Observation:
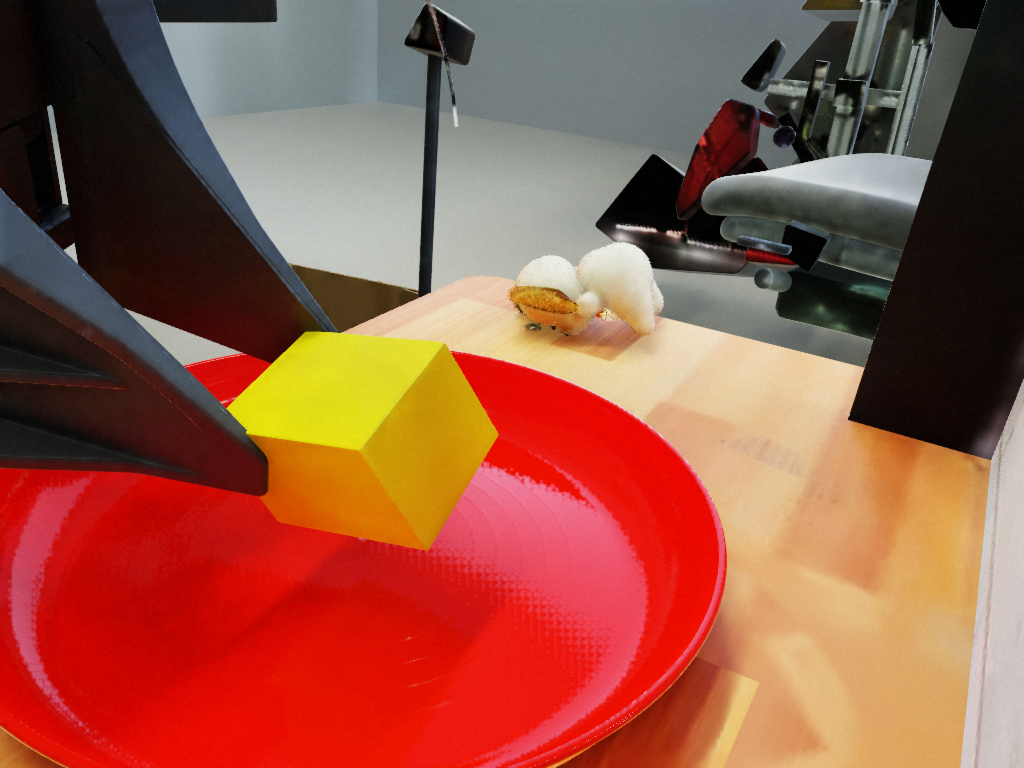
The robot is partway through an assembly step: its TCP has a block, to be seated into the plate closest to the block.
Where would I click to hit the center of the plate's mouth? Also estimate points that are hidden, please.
(359, 487)
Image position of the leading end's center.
(391, 476)
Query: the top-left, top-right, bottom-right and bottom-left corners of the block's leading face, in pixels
(362, 416), (499, 434), (427, 552), (275, 522)
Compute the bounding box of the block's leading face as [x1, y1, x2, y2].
[275, 416, 499, 552]
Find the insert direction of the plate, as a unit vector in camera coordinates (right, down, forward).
[-0.07, 0.90, 0.43]
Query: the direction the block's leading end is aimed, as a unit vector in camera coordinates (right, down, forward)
[0.15, 0.82, 0.56]
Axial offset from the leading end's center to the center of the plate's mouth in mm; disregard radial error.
10.5 mm
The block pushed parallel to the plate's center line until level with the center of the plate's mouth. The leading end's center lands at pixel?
(391, 514)
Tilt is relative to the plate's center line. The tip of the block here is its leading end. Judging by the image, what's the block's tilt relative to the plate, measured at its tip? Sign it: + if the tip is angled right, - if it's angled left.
14°
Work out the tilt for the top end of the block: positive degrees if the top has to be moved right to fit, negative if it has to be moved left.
+14°
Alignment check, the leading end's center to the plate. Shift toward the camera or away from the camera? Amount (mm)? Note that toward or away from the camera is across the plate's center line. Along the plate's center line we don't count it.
12.0 mm away
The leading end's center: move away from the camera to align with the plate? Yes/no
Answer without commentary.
yes
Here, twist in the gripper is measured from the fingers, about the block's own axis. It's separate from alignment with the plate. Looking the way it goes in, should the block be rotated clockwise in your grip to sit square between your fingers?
No
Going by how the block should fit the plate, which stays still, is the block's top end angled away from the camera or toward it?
The top end is angled 7 degrees toward the camera.
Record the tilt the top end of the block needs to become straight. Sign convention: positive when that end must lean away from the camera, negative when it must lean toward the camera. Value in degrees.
7°
